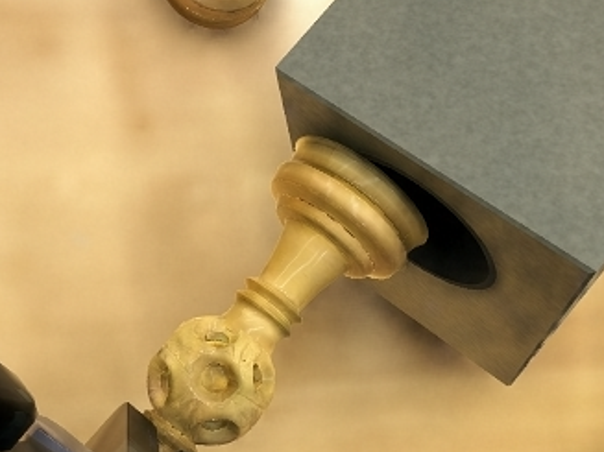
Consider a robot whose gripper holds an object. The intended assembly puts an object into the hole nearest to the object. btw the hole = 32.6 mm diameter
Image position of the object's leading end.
(359, 192)
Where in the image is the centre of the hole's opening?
(409, 223)
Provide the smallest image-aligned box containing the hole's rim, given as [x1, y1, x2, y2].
[335, 157, 488, 284]
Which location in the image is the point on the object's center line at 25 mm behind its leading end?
(272, 300)
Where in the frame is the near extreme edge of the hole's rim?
(435, 198)
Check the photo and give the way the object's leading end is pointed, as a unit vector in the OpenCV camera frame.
[0.63, -0.77, 0.10]
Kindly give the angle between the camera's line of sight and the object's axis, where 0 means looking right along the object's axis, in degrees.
70
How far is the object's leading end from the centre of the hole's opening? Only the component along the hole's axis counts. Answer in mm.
1 mm
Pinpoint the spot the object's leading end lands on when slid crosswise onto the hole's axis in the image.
(405, 227)
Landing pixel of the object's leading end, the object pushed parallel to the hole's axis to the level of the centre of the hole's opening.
(363, 188)
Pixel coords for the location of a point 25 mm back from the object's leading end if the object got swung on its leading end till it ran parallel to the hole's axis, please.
(269, 298)
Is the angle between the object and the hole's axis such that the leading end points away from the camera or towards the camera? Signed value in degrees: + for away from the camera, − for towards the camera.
1
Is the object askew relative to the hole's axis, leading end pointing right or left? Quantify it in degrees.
1° left
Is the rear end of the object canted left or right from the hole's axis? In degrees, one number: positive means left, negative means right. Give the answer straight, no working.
-1
